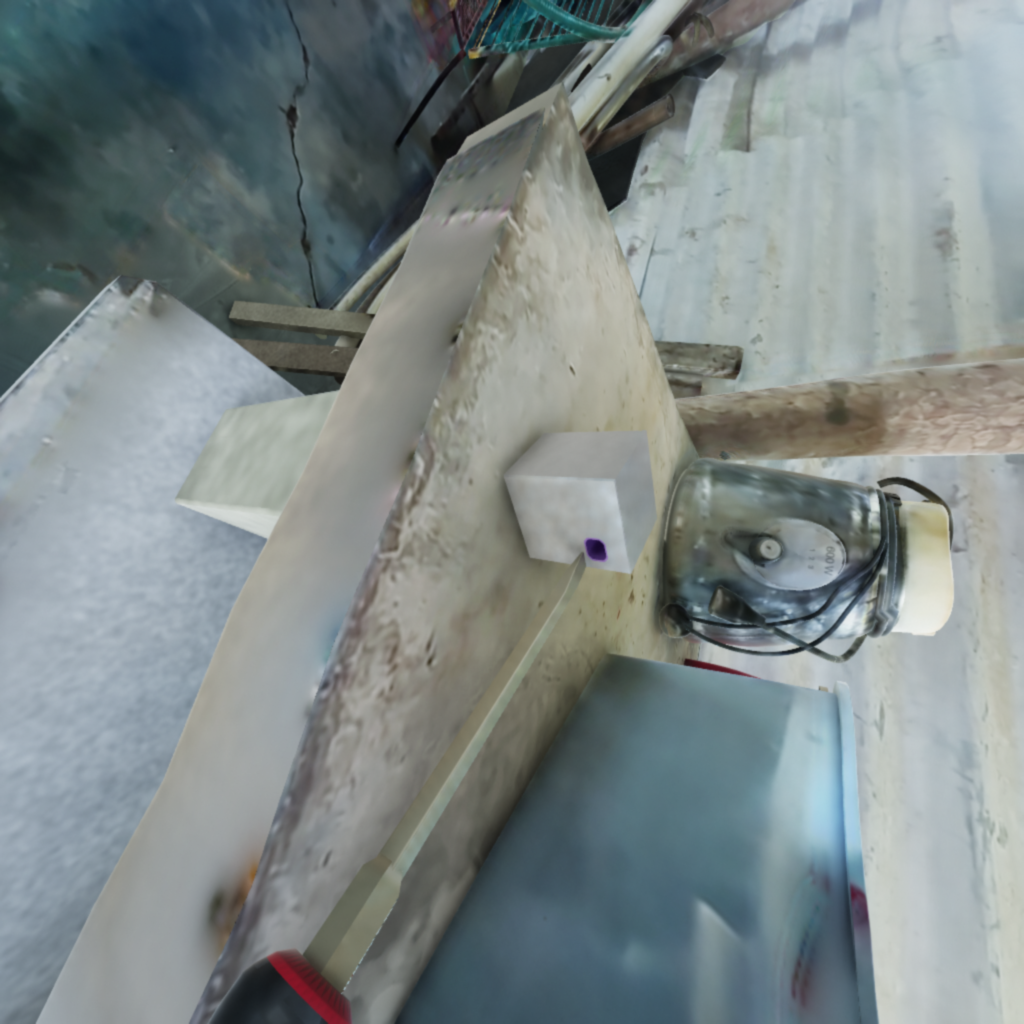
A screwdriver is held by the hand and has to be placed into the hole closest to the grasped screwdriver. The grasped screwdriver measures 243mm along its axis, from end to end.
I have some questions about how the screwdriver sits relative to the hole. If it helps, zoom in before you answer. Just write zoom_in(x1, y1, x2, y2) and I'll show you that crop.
zoom_in(520, 520, 620, 620)
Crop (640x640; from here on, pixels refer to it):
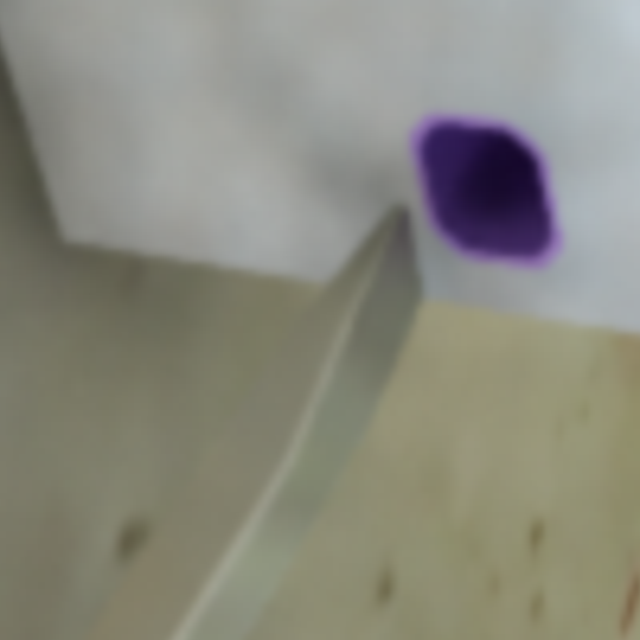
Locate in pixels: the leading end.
(409, 251)
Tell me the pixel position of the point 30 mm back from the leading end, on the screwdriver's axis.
(221, 552)
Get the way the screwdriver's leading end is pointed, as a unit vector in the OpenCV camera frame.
[0.48, -0.51, 0.71]
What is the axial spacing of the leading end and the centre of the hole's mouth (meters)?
0.0016 m
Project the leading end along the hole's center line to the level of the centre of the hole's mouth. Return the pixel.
(419, 235)
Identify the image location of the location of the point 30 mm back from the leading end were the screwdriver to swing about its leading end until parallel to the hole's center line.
(213, 579)
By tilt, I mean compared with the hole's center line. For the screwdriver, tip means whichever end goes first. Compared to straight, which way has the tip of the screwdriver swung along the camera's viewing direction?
Away from the camera
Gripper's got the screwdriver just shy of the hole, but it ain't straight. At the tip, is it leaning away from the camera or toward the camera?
Away
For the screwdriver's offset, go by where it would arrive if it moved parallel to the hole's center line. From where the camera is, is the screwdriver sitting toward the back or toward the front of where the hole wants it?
back
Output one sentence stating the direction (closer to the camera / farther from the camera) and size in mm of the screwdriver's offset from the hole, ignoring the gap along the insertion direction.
The screwdriver is 7.0 mm farther from the camera.
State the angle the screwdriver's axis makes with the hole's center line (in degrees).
5°
